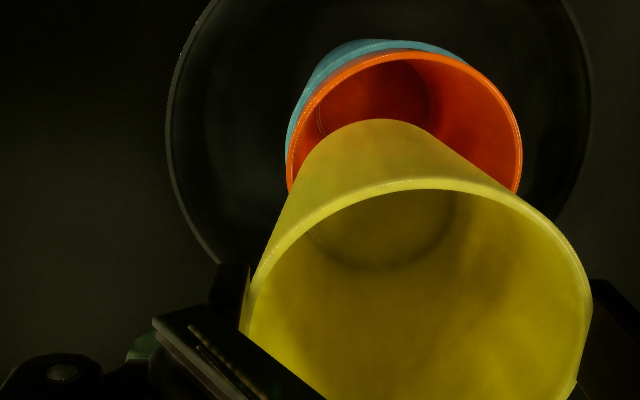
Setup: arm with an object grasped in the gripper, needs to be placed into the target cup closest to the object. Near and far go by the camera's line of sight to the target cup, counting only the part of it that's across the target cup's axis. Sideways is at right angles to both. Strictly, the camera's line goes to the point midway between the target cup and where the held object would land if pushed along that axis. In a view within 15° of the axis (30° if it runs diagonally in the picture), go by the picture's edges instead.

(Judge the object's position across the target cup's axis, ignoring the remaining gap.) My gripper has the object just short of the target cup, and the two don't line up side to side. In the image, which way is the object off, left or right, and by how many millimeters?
Left, 12.2 mm

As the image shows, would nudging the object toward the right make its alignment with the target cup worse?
No

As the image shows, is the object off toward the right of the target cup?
No

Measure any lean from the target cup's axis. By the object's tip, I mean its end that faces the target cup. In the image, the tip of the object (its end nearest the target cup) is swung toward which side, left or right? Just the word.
right

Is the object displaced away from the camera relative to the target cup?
Yes

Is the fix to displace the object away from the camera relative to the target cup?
No

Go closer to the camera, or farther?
Closer.
